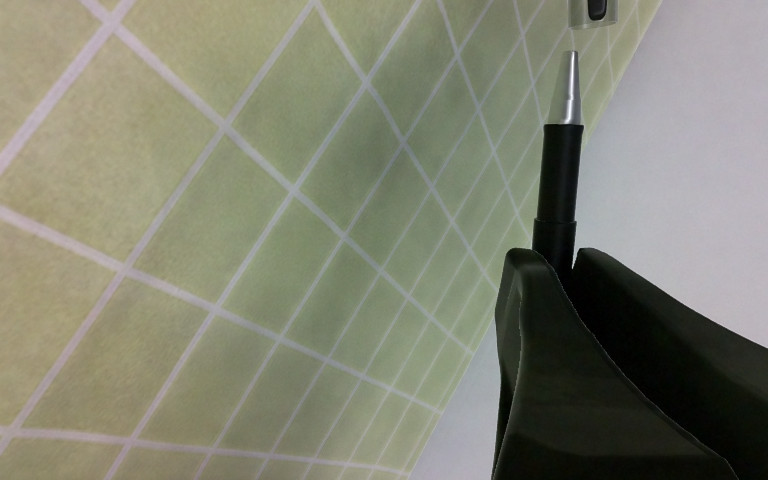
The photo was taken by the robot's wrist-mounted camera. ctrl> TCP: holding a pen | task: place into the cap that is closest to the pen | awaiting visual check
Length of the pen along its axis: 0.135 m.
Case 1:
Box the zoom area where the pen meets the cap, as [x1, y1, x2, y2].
[460, 0, 680, 220]
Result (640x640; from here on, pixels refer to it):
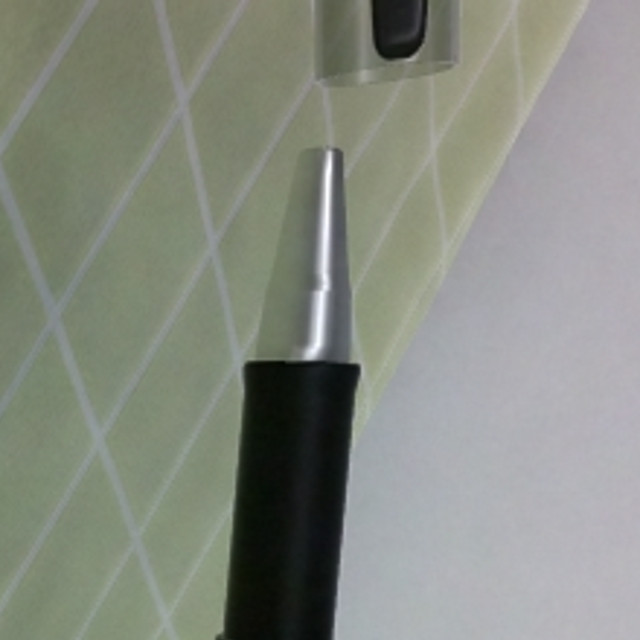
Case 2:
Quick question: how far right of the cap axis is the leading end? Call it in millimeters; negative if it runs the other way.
-4.5
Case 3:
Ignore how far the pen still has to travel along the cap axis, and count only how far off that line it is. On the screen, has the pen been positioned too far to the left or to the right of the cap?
It has been positioned too far to the left.
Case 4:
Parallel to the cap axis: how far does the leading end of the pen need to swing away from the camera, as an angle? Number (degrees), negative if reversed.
-3
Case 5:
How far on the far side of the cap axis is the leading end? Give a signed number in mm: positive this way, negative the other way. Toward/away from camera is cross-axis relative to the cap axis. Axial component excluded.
0.1
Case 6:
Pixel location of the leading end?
[320, 149]
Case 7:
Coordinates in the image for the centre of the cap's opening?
[386, 74]
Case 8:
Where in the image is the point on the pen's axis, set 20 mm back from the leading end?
[296, 424]
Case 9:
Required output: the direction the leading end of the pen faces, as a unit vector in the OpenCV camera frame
[0.02, -0.98, -0.20]
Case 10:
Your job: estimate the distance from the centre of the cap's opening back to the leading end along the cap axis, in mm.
4.6
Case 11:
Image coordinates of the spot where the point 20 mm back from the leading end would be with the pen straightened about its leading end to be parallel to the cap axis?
[322, 423]
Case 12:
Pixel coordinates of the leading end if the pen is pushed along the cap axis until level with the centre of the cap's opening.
[320, 83]
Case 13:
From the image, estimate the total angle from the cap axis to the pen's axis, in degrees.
6
